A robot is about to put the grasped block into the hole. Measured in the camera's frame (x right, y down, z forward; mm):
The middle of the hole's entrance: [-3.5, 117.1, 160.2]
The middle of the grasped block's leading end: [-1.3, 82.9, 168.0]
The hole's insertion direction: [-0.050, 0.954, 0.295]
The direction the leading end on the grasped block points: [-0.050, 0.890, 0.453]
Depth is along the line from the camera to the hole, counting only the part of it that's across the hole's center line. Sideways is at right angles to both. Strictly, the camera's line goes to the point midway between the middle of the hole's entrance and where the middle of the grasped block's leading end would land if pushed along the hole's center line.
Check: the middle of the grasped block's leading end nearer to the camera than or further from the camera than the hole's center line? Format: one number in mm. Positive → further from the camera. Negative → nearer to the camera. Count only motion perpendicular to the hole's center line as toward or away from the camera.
17.5

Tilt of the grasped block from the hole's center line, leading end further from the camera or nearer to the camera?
further

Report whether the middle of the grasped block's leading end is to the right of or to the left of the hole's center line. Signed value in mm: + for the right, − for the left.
0.0
